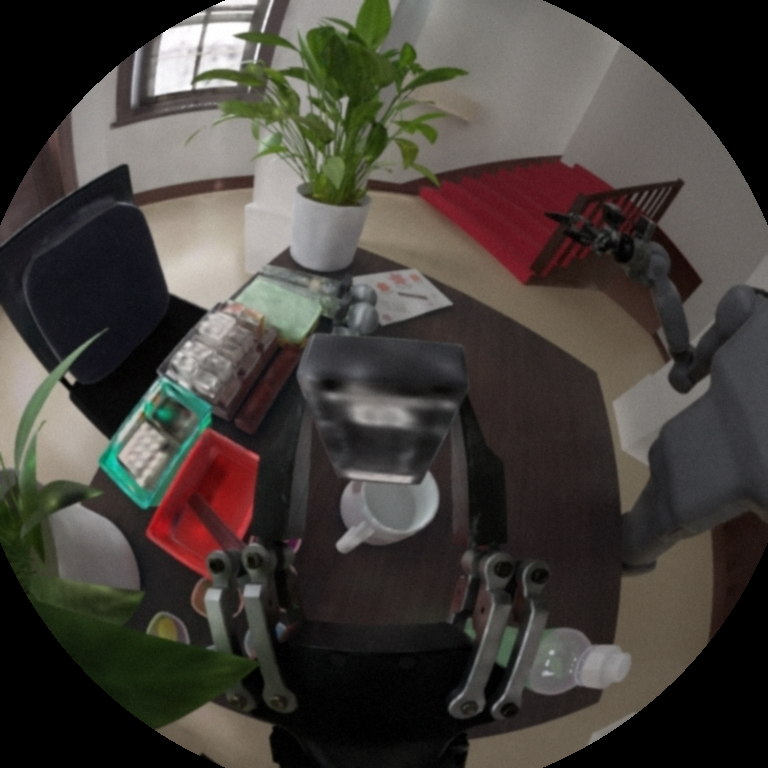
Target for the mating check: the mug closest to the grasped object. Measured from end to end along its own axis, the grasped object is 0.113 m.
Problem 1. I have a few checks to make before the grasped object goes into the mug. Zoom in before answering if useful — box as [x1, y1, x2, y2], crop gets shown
[170, 270, 550, 650]
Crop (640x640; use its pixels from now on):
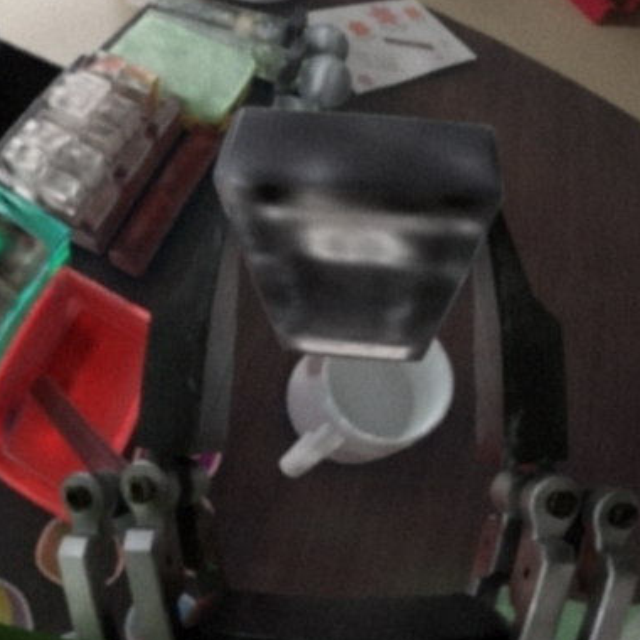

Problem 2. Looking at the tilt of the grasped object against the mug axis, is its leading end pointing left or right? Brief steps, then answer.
Leading end at [354, 338]
50 mm back along its center line: [356, 287]
If it were straight, that would be at [402, 291]
The difference has a component of 44.0 px left
At about 3.24 px/mm, that's 44.0 / 3.24 = 13.6 mm
Its back end leans asin(13.6 / 50) = 16° that way, so its leading end points right
=> Right

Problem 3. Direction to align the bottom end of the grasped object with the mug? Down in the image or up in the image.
Up

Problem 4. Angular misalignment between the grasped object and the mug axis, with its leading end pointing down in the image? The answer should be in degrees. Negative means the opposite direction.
1
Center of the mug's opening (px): [390, 376]
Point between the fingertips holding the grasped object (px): [360, 180]
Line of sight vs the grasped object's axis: 18°
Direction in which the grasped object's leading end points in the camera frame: [-0.02, 0.58, 0.82]
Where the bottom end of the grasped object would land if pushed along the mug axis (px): [307, 385]
